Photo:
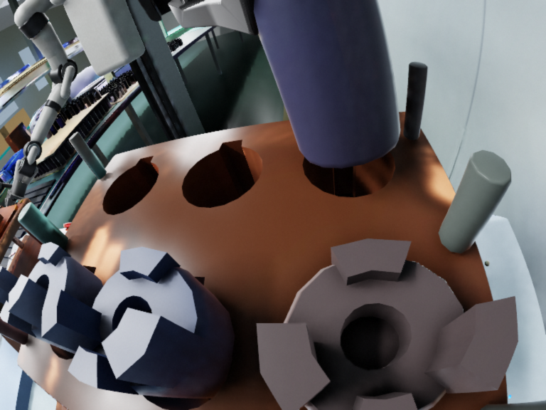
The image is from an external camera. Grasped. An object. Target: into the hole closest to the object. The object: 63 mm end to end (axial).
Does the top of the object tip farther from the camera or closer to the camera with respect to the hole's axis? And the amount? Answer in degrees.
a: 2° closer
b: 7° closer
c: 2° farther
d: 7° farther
d
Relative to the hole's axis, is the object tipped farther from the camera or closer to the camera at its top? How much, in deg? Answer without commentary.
7° farther
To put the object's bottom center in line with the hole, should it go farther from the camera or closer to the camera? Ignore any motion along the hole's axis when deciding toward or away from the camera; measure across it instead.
Farther
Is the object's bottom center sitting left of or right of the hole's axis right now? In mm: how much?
0.7 mm right
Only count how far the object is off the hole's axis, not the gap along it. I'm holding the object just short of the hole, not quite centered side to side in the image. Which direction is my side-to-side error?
Rightward.
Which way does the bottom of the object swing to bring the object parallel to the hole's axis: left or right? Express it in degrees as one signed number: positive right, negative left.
-9
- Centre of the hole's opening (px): (347, 157)
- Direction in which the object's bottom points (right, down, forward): [0.33, 0.73, 0.60]
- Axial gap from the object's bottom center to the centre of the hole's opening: 7.6 mm
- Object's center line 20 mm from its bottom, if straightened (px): (346, 75)
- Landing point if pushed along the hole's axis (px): (350, 161)
